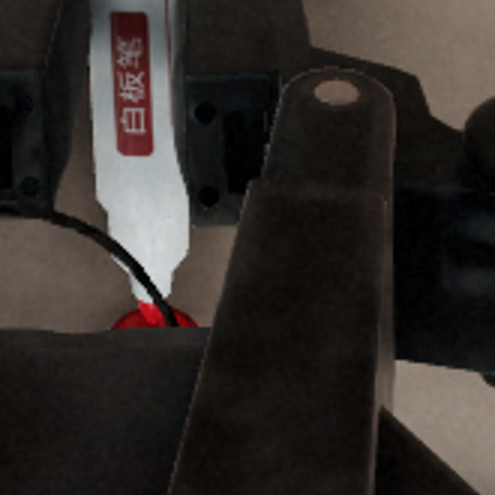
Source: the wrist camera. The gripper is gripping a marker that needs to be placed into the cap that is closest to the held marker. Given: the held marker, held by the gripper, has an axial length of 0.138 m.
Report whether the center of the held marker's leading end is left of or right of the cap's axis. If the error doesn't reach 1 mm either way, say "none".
none
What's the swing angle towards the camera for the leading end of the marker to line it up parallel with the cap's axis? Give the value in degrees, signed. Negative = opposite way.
1
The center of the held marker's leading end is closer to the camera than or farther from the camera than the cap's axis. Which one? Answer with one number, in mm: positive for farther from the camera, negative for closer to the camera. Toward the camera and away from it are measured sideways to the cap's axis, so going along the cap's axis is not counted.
1.6
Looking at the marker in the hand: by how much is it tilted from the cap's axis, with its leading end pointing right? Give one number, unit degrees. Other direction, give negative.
0
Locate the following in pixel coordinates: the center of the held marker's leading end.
[153, 320]
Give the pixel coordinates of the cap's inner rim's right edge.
[195, 337]
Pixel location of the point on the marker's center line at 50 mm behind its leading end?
[140, 44]
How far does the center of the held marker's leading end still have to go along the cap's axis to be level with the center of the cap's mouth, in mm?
2.4 mm
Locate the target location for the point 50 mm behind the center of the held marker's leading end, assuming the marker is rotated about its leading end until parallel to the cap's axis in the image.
[139, 42]
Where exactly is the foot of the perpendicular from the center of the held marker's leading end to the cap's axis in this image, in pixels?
[153, 327]
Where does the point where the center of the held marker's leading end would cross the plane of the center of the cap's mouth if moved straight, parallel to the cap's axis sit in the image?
[153, 333]
